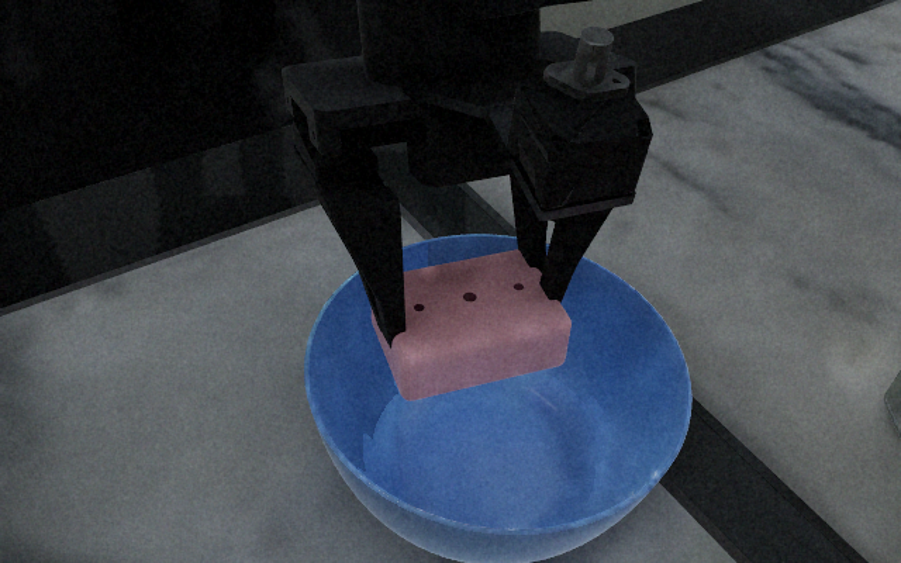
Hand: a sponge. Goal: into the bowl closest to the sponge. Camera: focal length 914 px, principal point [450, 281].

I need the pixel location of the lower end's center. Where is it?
[466, 345]
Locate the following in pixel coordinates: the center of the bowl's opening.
[498, 361]
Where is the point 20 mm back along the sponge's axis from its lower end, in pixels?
[469, 306]
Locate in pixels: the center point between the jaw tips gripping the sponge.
[468, 339]
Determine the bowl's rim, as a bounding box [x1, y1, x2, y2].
[309, 236, 686, 528]
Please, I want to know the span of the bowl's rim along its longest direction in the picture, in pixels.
379 px
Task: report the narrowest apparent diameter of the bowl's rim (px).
289 px
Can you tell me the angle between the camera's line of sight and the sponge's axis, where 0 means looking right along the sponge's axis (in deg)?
45 deg
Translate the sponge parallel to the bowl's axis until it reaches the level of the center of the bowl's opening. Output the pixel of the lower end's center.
[464, 361]
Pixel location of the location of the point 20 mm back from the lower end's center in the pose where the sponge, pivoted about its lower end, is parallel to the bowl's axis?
[471, 308]
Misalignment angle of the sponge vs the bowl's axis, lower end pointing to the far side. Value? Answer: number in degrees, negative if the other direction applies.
-3
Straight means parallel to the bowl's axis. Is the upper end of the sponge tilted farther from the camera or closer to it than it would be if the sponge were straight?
farther
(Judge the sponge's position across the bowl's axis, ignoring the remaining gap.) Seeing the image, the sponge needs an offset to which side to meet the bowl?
The right
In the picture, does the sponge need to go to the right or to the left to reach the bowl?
It needs to go to the right.
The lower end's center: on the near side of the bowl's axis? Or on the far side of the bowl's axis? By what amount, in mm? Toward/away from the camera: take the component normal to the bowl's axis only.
near side, 3 mm
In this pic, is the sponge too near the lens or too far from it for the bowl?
Too near
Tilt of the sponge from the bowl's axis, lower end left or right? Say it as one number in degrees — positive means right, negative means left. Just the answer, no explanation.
2
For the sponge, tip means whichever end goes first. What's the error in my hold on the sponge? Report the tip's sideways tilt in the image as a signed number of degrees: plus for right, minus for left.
2°
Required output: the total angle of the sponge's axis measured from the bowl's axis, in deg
4 deg
